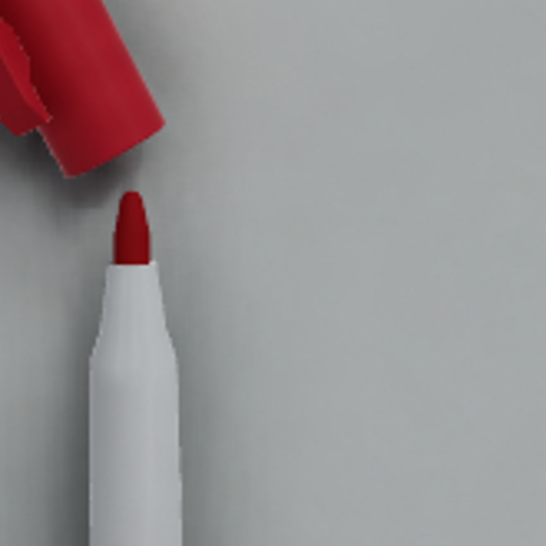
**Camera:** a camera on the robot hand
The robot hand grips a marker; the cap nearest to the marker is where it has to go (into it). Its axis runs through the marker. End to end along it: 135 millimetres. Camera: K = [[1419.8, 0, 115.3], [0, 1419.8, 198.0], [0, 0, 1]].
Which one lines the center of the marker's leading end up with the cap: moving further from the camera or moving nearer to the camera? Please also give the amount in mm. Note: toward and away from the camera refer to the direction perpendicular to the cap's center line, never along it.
Can't tell exactly from this view: probably between 4.0 mm nearer and 14.0 mm further. I'd look again from closer, or from another side.
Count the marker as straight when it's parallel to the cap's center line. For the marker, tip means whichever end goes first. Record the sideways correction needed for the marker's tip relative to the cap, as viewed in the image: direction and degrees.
Left, 28°
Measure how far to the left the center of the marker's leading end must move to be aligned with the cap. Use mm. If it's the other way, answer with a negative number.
-0.6
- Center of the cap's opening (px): (117,151)
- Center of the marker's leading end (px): (131,190)
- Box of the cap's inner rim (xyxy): [74, 127, 160, 175]
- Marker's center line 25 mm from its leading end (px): (134,459)
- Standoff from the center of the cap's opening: 3.2 mm
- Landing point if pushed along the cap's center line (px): (114,159)
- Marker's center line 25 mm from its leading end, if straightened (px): (261,425)
